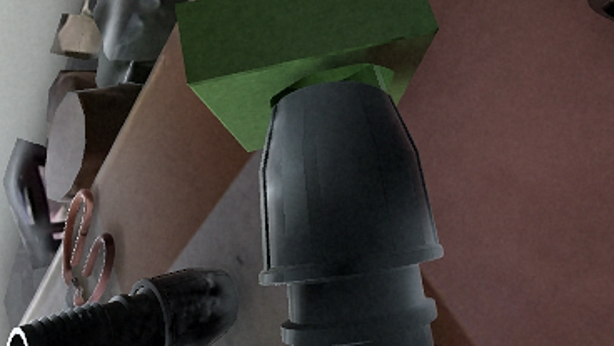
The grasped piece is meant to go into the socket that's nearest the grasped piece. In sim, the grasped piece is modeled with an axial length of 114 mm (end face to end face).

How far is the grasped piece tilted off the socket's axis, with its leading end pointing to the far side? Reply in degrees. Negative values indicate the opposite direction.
3
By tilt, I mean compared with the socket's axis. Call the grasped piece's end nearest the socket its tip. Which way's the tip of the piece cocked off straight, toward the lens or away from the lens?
Away
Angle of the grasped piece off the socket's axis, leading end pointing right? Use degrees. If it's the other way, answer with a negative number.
7
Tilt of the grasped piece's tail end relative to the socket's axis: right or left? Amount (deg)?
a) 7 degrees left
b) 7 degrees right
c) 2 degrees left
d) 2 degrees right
a
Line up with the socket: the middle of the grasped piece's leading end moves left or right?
Right
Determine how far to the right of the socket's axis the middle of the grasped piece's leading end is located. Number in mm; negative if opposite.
-1.3
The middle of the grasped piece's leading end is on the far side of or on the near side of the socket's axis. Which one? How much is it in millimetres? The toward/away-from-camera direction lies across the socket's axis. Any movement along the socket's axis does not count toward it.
Near side, 9.7 mm
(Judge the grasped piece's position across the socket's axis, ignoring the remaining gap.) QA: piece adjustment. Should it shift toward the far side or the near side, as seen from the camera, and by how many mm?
Far side, 9.7 mm
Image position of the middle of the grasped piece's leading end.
[331, 103]
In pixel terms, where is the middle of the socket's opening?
[332, 94]
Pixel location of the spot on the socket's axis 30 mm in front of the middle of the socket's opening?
[358, 183]
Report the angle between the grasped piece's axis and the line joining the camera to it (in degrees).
69 degrees
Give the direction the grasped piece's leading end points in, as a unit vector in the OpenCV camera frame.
[-0.14, -0.92, 0.35]
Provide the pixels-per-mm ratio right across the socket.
3.0
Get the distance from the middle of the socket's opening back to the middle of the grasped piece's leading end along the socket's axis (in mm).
6.2 mm
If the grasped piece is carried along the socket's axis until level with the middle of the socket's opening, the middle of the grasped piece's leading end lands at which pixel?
[326, 85]
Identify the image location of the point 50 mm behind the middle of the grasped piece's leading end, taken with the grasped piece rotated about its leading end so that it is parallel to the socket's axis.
[380, 279]
